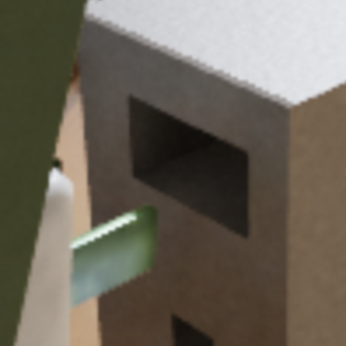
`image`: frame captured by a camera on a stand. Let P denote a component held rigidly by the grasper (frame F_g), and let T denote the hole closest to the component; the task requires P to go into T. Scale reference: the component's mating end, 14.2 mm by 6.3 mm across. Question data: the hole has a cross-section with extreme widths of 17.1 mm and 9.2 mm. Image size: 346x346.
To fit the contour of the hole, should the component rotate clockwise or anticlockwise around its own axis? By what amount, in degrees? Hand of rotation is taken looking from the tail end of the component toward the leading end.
anticlockwise, 3°
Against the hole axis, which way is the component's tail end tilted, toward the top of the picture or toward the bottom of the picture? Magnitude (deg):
0°
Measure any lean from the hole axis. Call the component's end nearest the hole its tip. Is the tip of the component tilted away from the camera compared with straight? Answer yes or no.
yes
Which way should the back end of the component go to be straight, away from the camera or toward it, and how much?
Away from the camera, 8 degrees.
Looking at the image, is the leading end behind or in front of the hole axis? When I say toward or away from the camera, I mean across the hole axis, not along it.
behind
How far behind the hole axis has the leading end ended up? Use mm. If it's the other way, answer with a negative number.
4
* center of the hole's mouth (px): (186, 165)
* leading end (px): (103, 209)
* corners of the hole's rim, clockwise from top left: (127, 93), (248, 152), (249, 240), (132, 176)
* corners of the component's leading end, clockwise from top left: (53, 154), (160, 208), (156, 267), (52, 211)
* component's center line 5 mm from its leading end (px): (65, 227)
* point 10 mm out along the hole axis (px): (103, 203)
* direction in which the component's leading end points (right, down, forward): [0.77, -0.37, 0.52]
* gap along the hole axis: 8 mm
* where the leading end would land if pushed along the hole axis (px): (169, 179)
